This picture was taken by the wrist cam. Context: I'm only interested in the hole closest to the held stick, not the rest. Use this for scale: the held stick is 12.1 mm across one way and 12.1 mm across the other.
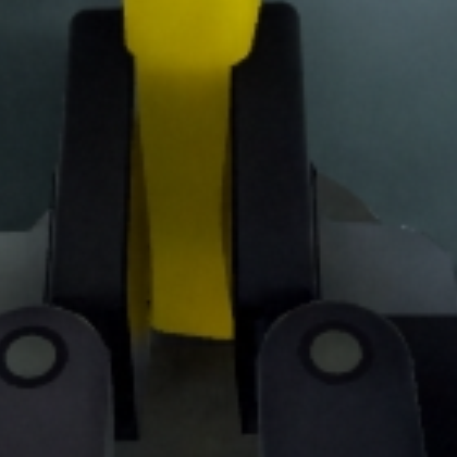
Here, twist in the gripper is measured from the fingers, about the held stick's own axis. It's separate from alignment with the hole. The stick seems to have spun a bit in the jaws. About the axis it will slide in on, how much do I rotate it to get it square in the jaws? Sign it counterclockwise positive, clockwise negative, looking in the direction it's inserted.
10°

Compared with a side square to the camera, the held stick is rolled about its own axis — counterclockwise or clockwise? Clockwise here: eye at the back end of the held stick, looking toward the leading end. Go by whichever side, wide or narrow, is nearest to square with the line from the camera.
clockwise

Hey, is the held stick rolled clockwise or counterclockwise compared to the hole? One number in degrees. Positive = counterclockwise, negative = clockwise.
-9

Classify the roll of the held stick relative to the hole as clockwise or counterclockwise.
clockwise

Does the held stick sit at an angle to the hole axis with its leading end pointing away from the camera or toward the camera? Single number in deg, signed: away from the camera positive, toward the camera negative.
-6

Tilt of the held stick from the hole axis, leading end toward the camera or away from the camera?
toward

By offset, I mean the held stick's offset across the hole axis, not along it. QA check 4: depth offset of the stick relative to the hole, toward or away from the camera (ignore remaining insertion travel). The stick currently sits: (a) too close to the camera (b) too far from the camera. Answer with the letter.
a

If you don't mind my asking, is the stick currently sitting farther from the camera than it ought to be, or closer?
closer

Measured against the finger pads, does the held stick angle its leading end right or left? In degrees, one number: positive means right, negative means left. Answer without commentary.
0

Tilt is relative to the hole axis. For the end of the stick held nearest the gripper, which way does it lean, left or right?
right

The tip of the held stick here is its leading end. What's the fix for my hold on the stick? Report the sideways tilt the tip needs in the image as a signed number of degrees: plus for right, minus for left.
4°
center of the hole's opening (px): (200, 294)
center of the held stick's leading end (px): (202, 306)
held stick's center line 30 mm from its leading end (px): (195, 84)
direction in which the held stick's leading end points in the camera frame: [0.04, 0.86, 0.50]
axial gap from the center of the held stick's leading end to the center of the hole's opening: 2 mm
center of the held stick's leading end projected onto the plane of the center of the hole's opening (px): (204, 321)
